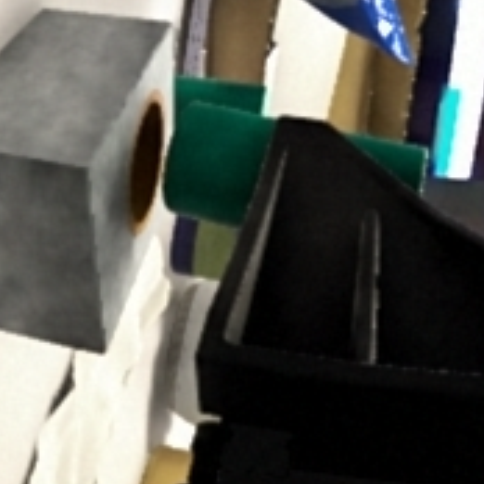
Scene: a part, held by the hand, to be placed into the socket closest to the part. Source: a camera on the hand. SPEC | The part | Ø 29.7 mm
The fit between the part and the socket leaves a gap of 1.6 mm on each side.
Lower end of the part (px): (182, 156)
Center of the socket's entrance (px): (148, 162)
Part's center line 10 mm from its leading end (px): (219, 165)
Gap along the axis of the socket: 9.3 mm
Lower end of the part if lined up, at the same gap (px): (182, 167)
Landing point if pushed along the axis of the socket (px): (147, 151)
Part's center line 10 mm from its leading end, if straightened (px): (221, 161)
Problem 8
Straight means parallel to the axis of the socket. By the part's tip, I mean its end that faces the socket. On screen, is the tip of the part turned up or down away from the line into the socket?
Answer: up
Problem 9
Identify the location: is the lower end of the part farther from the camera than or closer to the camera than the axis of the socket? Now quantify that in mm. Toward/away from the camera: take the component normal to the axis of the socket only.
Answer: Can't tell exactly from this view: somewhere between 14.0 mm closer and 0.0 mm. A closer look or another angle would help.
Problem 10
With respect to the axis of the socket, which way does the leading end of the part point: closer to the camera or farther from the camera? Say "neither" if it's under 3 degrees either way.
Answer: Farther
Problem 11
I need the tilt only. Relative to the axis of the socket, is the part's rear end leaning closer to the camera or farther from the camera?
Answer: Closer
